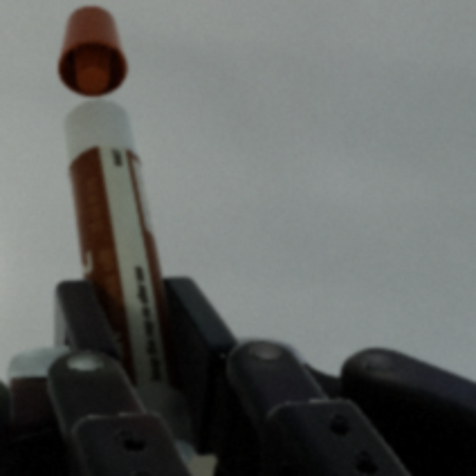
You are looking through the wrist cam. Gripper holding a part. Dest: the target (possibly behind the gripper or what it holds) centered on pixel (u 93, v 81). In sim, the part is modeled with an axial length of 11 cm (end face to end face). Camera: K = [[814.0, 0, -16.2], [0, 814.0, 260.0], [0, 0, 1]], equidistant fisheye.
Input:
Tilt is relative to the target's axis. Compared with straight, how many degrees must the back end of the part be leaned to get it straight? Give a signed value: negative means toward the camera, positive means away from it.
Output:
-4°

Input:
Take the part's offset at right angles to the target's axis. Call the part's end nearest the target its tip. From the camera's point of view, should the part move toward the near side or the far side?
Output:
Toward the near side.

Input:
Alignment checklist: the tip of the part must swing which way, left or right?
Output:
right

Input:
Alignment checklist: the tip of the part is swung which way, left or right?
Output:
left

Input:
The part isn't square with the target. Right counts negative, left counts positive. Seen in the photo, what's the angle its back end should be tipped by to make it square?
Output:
6°
